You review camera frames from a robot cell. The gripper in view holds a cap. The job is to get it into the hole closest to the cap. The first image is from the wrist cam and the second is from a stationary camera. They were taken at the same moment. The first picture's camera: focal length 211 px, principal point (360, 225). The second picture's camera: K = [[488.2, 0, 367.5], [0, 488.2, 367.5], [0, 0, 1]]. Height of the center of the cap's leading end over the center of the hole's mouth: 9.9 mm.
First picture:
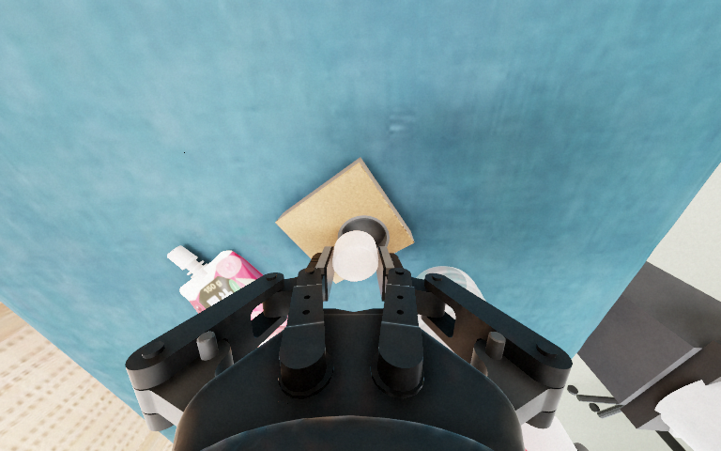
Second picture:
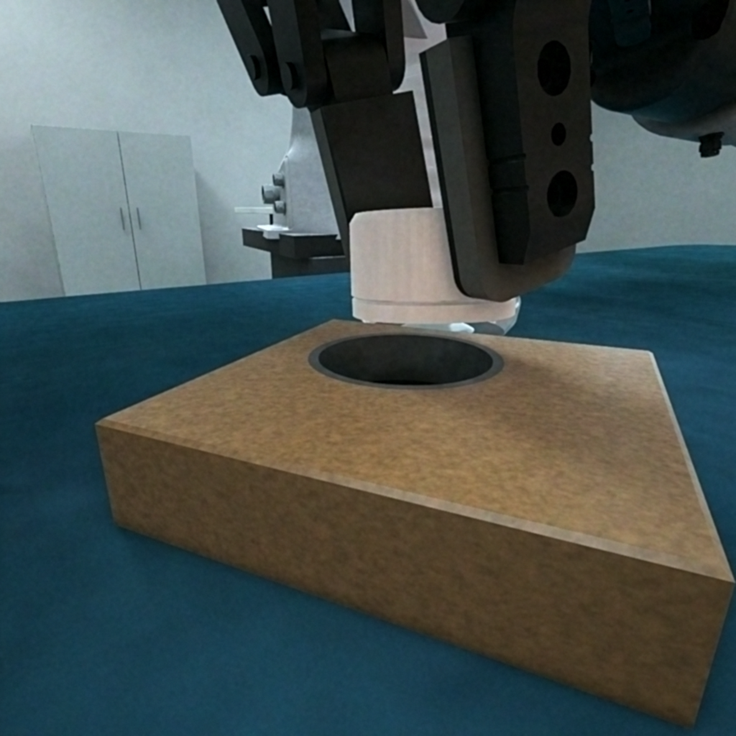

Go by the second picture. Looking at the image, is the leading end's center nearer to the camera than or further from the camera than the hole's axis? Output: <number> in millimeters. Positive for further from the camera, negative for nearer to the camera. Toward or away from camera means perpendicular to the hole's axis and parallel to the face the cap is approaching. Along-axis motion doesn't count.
-3
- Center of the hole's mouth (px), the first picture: (363, 238)
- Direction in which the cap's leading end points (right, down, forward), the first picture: [-0.02, -0.48, 0.87]
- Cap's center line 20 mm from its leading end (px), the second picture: (432, 213)
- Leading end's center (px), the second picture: (432, 315)
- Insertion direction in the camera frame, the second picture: [0.00, 0.95, 0.32]

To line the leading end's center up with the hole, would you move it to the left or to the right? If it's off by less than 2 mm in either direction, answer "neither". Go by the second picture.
Left

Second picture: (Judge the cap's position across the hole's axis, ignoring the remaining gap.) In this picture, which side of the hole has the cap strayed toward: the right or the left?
It has strayed toward the right.
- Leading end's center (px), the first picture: (355, 248)
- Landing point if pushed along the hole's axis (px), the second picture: (430, 361)
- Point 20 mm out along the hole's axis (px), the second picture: (406, 263)
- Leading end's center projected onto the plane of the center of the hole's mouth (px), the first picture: (356, 241)
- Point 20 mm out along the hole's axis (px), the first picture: (362, 253)
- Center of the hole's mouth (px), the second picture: (404, 356)

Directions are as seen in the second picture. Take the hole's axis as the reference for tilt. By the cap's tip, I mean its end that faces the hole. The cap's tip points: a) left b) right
b

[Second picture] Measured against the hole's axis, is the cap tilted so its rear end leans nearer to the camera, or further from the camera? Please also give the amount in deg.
Further, 3.1 degrees
